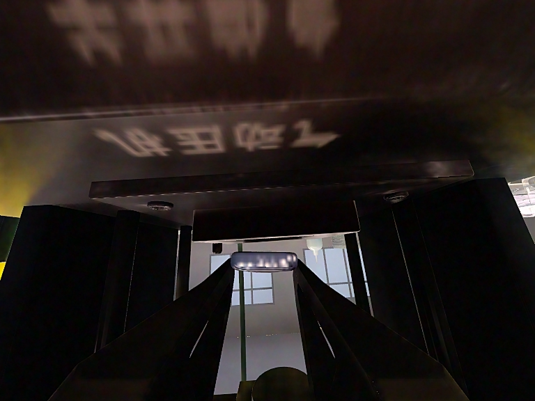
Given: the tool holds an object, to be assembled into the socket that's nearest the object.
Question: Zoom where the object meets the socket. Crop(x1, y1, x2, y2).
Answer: crop(180, 140, 370, 330)
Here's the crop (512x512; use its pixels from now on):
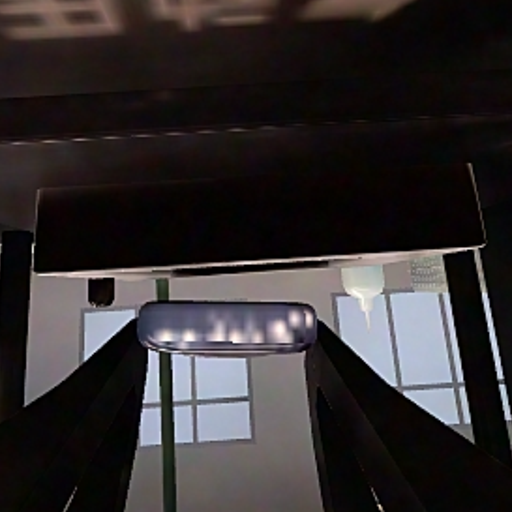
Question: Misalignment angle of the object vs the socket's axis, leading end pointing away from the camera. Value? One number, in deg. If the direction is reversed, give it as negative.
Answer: 4
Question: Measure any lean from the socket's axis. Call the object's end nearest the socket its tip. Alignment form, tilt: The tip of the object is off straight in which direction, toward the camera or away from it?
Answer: The tip is off straight by 4° away from the camera.
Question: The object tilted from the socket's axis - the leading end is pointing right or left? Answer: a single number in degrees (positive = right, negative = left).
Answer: 4
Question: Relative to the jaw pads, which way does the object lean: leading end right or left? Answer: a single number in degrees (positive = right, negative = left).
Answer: 0
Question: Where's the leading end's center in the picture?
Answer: (226, 304)
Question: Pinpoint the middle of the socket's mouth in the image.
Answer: (254, 268)
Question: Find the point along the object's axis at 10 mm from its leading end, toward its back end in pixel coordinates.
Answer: (225, 348)
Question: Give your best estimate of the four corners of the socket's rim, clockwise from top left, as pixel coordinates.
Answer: (137, 271), (379, 256), (330, 267), (173, 277)
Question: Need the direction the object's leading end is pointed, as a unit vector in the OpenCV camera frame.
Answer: [0.01, -0.95, 0.33]
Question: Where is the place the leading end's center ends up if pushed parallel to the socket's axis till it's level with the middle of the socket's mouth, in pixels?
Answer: (224, 270)
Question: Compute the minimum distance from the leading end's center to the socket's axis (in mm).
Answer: 7.6
